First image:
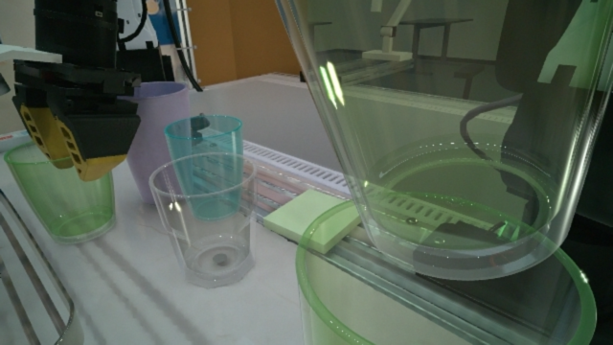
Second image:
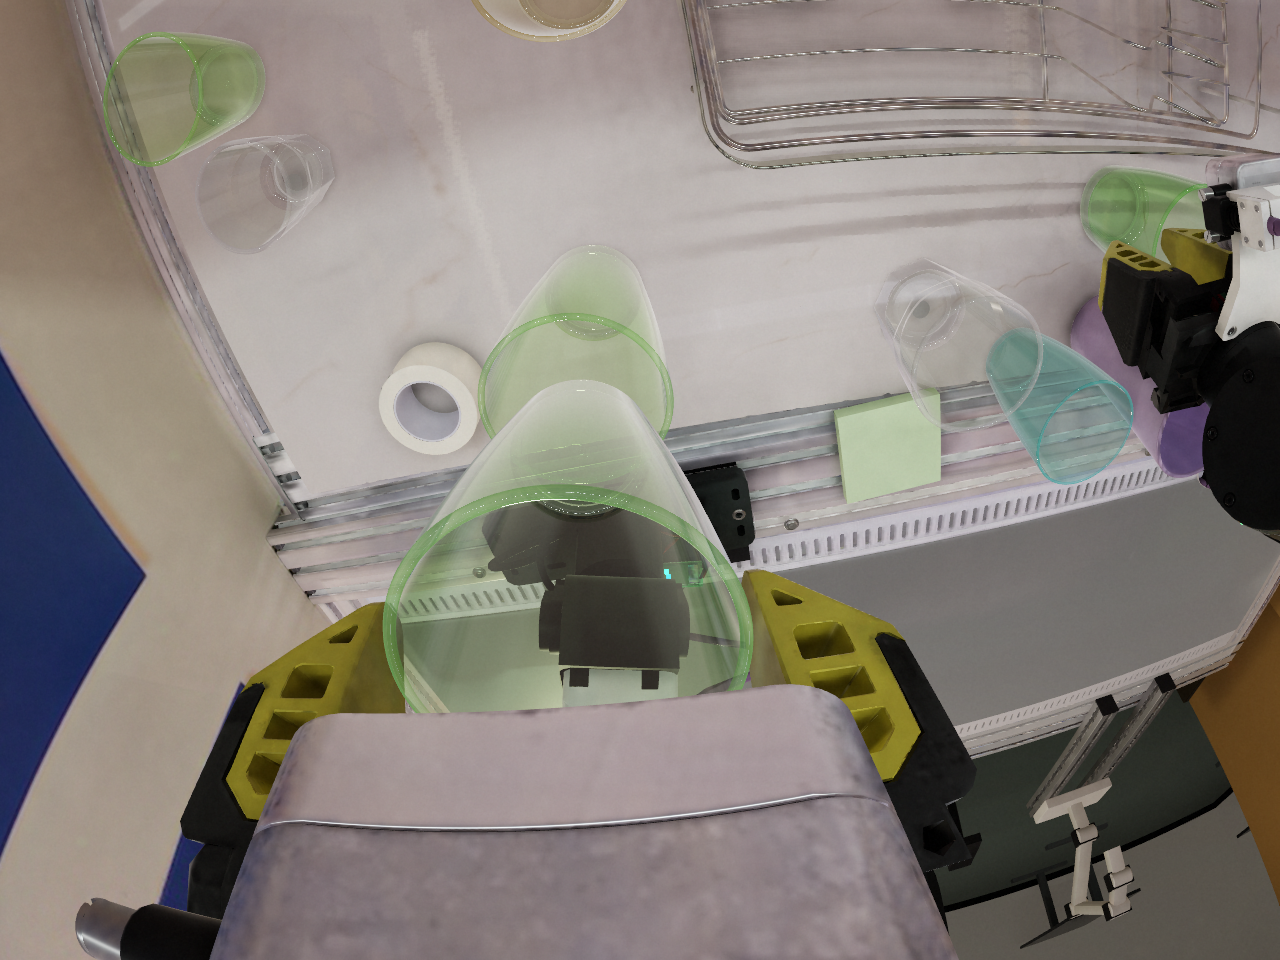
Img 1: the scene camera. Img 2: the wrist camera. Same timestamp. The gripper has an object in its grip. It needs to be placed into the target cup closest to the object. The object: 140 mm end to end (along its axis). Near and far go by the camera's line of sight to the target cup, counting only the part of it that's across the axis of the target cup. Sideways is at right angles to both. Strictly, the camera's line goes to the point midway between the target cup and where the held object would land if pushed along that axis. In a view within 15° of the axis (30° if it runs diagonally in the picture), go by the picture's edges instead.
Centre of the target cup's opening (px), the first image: (430, 254)
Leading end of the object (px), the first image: (456, 208)
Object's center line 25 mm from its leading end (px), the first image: (451, 141)
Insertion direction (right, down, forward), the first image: [0.02, 0.91, 0.42]
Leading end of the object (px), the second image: (581, 448)
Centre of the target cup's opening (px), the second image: (574, 406)
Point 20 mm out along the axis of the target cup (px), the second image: (570, 432)
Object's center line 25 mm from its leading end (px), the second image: (579, 470)
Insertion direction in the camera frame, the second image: [-0.01, -0.61, 0.80]
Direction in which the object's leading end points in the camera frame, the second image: [-0.06, -0.38, 0.92]
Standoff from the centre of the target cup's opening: 9.3 mm
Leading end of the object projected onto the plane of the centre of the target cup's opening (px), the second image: (582, 436)
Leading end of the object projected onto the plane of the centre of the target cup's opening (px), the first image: (452, 233)
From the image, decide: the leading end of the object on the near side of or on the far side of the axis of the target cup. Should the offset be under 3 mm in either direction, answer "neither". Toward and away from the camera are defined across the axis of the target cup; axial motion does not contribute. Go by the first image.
Far side
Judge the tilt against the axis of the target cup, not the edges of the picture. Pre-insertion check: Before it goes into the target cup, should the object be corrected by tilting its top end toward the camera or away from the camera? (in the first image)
Its top end should be tilted 11° away from the camera.
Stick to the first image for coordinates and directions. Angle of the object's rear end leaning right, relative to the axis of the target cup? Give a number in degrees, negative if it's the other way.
-11
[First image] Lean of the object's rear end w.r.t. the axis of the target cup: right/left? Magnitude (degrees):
Left, 11°
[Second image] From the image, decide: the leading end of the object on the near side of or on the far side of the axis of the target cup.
Far side
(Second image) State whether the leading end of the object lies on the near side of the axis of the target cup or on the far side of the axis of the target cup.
Far side
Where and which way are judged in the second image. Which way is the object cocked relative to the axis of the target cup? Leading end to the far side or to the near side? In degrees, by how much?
Far side, 15°
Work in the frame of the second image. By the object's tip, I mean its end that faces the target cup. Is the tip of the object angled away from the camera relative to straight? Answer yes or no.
yes
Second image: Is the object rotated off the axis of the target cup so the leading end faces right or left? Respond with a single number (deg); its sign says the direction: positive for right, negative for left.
-1
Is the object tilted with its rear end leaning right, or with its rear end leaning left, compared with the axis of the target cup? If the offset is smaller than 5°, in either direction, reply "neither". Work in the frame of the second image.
neither
